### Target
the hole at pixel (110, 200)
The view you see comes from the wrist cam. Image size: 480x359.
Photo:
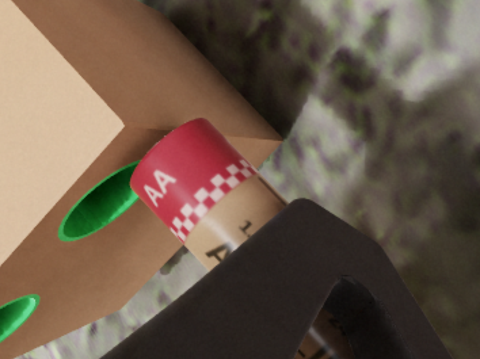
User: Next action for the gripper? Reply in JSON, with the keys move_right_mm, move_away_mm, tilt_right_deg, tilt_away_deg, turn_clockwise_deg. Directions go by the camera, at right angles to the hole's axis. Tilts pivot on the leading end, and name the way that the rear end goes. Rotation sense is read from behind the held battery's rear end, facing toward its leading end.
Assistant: {"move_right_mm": -10.5, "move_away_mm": 7.1, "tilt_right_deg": -1, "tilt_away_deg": -1, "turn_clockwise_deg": 0}
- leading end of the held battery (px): x=163, y=147
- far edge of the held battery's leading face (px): x=171, y=160
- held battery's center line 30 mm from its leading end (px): x=314, y=303
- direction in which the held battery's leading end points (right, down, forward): [-0.70, -0.71, 0.10]
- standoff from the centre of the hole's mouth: 1.4 mm
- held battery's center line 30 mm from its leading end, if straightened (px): x=310, y=307
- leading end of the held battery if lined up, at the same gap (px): x=116, y=207
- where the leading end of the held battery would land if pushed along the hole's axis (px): x=157, y=140
